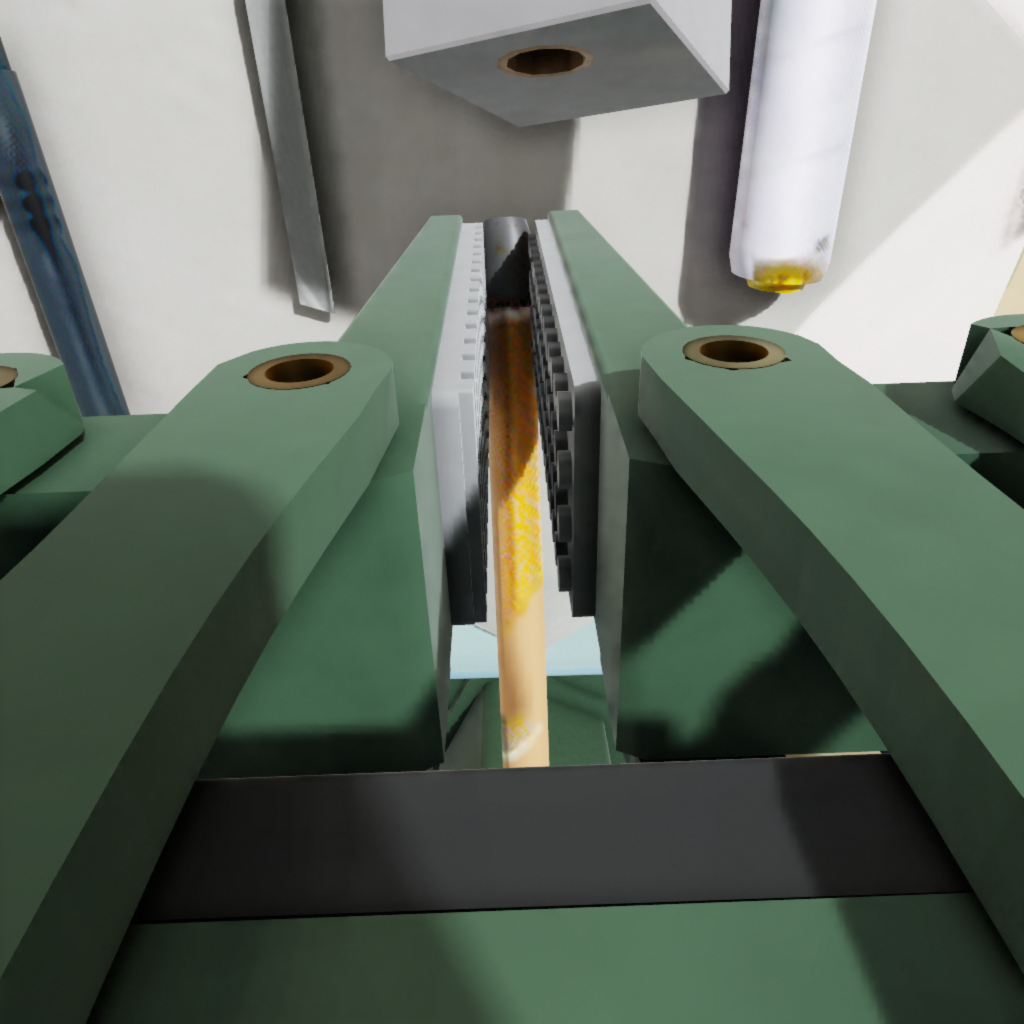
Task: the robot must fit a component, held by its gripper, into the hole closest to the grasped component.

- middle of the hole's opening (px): (545, 62)
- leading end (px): (504, 220)
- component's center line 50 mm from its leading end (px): (517, 541)
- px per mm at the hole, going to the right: 7.0
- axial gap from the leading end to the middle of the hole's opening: 21 mm
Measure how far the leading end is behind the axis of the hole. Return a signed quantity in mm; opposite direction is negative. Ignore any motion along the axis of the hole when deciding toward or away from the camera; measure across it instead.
+2
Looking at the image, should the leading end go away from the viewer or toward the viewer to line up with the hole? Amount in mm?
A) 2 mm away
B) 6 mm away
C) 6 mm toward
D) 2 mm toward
D
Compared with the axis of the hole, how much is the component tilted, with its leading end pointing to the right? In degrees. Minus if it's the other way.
-1
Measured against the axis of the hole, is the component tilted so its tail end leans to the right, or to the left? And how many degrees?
right, 1°
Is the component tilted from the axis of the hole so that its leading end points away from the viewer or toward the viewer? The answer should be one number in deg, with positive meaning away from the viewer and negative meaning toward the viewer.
+1
